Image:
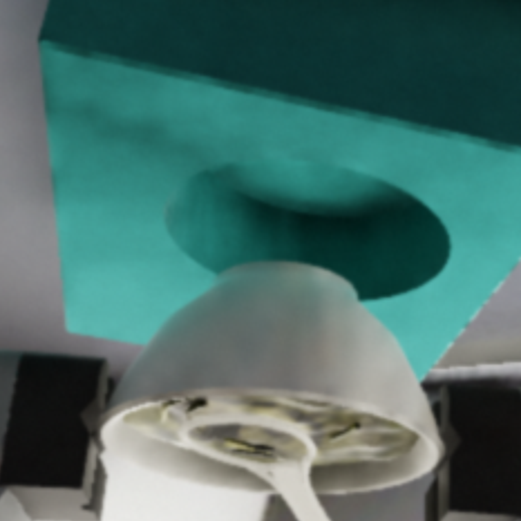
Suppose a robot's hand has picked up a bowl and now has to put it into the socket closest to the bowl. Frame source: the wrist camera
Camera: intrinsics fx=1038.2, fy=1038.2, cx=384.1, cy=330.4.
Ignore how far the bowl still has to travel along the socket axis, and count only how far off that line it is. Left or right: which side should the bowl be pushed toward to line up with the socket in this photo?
right
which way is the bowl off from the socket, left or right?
left
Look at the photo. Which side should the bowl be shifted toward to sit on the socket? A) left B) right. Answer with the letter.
B
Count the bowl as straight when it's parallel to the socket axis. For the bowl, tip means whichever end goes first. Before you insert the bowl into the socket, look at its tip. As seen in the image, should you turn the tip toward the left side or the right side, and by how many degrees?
The right side, 3 degrees
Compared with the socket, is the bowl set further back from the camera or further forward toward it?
Further forward
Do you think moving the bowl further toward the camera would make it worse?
Yes
